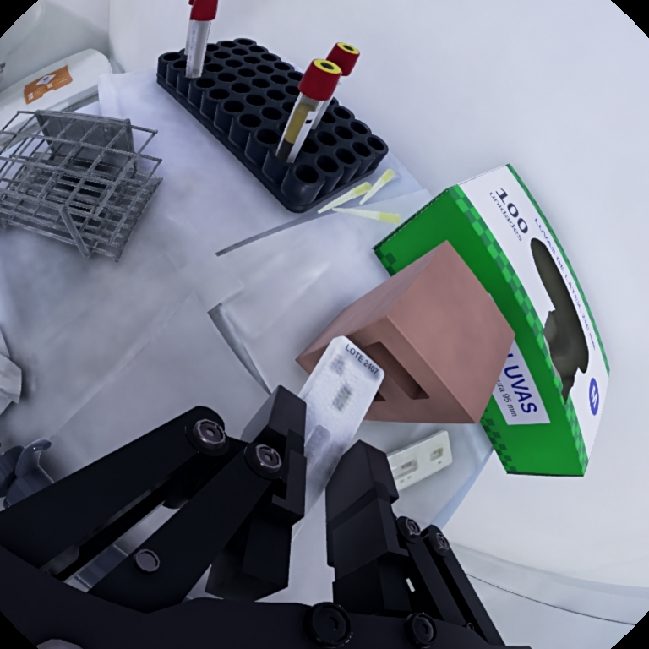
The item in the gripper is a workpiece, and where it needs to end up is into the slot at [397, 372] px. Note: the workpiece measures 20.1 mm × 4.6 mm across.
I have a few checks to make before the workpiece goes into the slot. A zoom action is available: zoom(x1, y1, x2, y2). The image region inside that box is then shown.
zoom(240, 240, 490, 490)
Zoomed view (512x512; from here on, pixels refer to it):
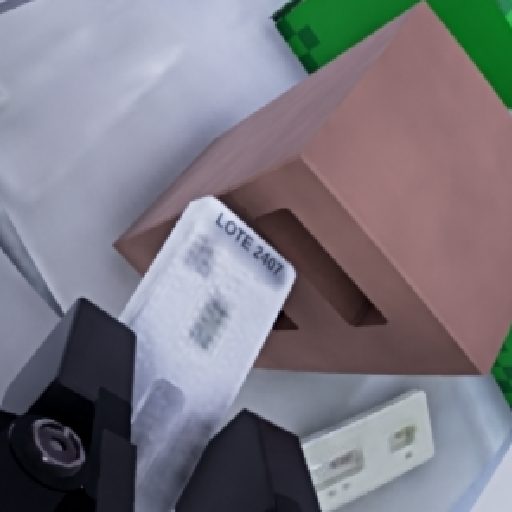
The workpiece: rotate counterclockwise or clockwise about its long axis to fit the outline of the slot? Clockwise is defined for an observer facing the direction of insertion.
counterclockwise
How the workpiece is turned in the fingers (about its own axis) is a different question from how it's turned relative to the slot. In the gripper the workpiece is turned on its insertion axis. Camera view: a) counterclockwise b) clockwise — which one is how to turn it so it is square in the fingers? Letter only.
a
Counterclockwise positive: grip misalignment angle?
-5°
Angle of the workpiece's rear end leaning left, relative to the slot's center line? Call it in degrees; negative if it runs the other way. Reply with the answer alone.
-10
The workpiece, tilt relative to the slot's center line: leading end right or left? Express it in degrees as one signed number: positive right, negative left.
-10
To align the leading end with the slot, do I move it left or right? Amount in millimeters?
right, 13 mm
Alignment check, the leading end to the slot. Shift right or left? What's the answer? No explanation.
right
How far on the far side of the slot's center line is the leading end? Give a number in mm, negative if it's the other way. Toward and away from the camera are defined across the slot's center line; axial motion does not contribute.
-2
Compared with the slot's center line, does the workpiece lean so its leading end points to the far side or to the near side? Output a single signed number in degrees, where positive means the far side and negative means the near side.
-1
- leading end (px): [248, 234]
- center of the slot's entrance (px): [322, 272]
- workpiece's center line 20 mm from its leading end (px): [185, 347]
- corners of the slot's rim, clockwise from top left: [251, 219], [286, 206], [391, 324], [350, 327]
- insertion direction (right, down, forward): [0.63, -0.64, 0.44]
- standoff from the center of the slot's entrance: 3 mm
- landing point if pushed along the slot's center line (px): [260, 219]
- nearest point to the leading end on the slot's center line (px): [310, 288]
